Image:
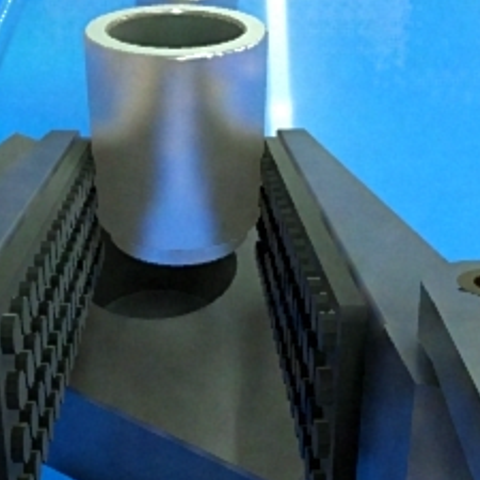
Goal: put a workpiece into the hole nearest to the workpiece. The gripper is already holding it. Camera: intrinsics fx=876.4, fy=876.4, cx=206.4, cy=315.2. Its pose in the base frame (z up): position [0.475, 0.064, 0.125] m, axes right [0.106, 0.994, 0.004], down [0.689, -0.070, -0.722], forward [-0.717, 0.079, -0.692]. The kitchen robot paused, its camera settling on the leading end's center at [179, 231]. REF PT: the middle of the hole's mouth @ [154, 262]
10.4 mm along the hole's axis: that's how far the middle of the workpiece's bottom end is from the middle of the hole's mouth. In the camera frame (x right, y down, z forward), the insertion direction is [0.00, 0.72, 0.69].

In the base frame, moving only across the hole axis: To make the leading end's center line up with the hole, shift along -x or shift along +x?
-x
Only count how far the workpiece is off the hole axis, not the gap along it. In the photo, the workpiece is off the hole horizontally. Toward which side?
The right side
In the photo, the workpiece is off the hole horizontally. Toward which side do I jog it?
The left side
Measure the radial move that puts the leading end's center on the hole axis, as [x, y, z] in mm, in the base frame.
[-5.4, -3.8, 0.0]
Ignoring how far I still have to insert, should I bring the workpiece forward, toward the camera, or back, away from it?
I should bring it back.
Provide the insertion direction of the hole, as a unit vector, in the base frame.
[0.00, 0.00, -1.00]
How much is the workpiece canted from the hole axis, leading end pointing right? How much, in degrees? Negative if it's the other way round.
0
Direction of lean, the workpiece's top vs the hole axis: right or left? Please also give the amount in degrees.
0°
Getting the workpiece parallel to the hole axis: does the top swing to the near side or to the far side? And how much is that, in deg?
10° to the near side
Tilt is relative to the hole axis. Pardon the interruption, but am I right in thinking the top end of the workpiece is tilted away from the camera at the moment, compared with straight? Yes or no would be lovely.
Yes
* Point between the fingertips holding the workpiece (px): [178, 203]
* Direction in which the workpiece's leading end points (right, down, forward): [0.00, 0.83, 0.55]
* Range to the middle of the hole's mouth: 14.7 cm
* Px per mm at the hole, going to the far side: 3.9
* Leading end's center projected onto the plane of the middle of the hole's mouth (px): [180, 282]
